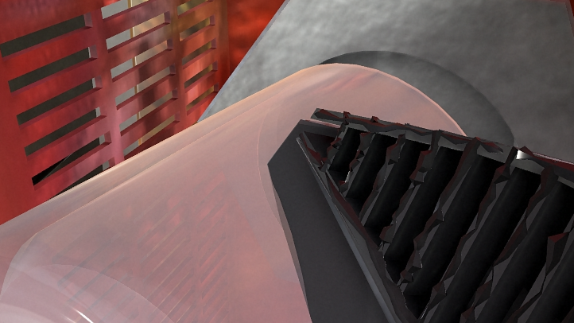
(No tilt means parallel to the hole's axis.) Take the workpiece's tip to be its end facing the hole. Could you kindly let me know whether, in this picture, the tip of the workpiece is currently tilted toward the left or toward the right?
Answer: The tip is tilted toward the right.
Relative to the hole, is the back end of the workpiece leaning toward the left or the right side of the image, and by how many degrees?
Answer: Toward the left side, 14.1 degrees
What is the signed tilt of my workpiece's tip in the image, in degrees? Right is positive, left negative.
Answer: 14.1°
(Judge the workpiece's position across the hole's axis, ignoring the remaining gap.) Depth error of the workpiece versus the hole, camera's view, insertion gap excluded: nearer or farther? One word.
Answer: nearer
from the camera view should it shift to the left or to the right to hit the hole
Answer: to the right
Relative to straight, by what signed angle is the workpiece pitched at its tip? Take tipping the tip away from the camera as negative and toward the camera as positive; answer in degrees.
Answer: -7.1°
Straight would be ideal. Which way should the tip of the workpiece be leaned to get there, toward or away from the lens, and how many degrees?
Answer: Toward the lens, 7.1°
